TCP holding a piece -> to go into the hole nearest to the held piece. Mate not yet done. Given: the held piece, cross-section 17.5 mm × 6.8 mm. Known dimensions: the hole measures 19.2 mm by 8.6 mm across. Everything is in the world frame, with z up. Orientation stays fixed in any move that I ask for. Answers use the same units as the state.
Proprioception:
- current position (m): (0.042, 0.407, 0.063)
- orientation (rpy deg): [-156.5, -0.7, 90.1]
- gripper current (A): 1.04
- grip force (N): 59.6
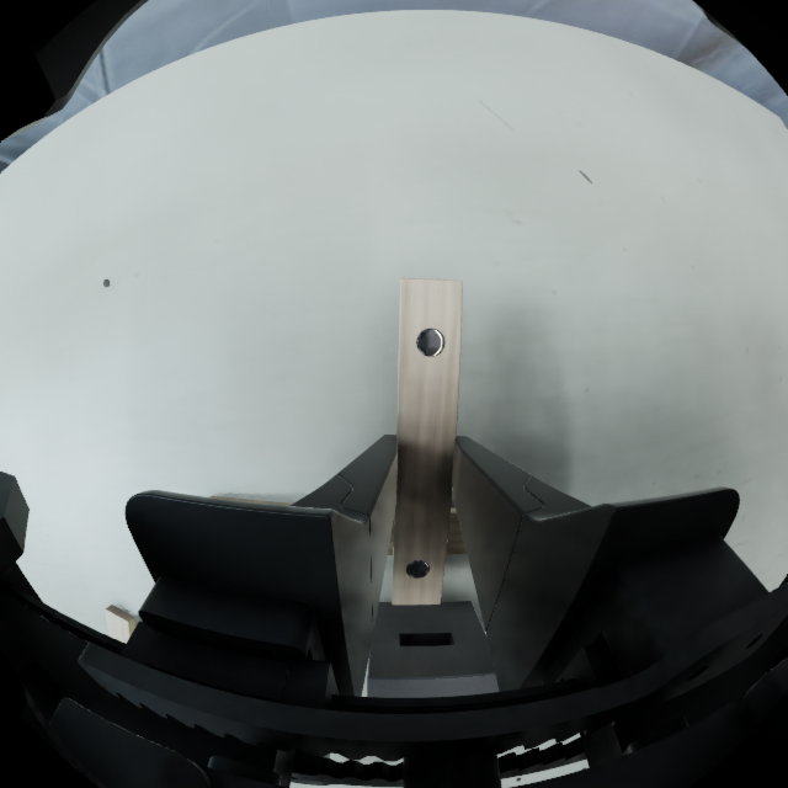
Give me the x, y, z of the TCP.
(0.042, 0.407, 0.063)

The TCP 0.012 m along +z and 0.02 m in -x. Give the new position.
(0.022, 0.407, 0.075)
